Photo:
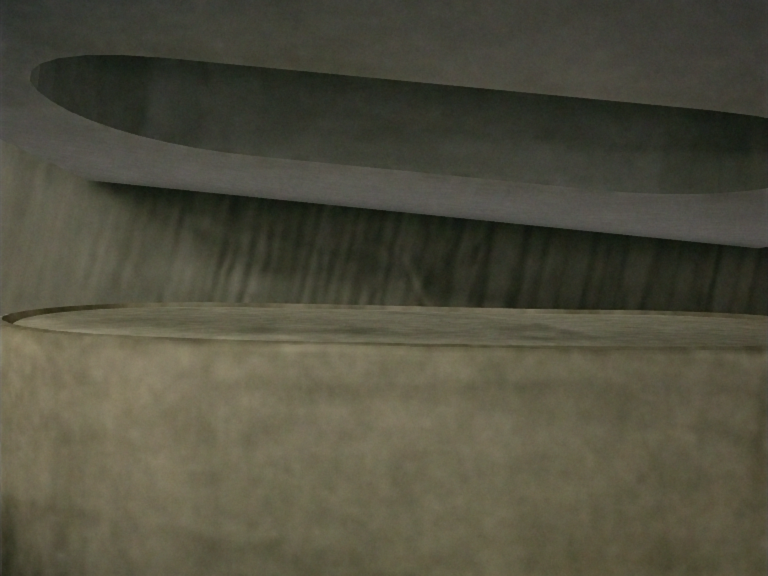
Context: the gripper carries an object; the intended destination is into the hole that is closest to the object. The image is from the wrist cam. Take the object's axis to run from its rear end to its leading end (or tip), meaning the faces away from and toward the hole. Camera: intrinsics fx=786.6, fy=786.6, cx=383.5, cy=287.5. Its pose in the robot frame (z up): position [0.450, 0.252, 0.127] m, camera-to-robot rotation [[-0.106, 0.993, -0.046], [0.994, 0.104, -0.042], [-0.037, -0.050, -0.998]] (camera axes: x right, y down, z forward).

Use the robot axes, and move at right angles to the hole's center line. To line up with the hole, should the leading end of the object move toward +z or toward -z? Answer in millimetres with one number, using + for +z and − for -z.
-7

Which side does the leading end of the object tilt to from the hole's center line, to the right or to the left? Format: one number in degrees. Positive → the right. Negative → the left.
-5

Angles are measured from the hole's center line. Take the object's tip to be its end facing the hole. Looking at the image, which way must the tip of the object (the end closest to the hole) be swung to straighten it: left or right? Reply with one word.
right

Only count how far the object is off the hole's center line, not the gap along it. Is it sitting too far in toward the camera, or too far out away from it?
Too far in toward the camera

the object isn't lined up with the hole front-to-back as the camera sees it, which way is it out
forward, toward the camera

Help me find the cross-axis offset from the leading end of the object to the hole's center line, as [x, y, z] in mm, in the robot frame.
[0.0, -1.8, -7.4]

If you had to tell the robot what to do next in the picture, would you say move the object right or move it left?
I'd say move it left.

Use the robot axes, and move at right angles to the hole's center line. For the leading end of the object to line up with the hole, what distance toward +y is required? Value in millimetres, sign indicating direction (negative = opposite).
-2

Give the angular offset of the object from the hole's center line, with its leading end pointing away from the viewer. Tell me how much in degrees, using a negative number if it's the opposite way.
-6

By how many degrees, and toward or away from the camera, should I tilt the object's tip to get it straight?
6 degrees, away from the camera.

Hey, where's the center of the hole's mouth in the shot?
x=428, y=138

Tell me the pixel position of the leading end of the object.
x=430, y=317

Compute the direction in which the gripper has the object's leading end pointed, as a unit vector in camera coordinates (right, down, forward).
[0.01, -1.00, -0.05]
